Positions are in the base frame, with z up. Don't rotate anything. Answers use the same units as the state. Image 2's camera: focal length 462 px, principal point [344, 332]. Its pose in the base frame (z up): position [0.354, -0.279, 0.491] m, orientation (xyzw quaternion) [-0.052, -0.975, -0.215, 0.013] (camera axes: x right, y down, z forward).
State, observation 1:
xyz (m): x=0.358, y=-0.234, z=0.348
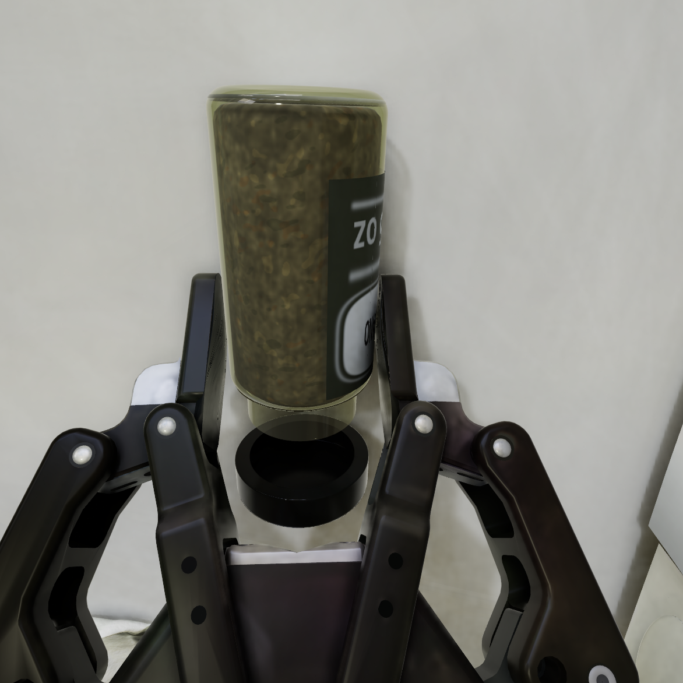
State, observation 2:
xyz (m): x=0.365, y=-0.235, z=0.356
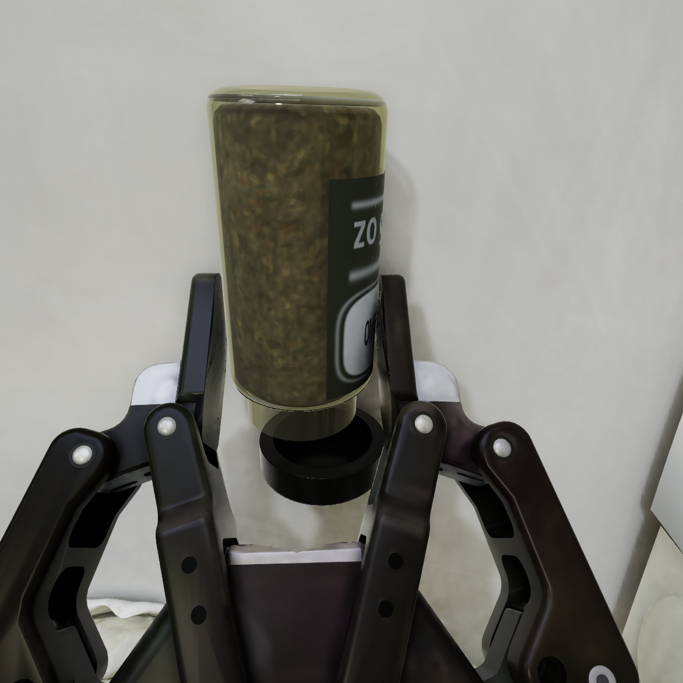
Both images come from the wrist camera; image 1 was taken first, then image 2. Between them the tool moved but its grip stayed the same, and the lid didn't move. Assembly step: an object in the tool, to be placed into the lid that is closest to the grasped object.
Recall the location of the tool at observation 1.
x=0.358, y=-0.234, z=0.348
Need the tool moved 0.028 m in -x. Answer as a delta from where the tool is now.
x=-0.028, y=0.000, z=0.000
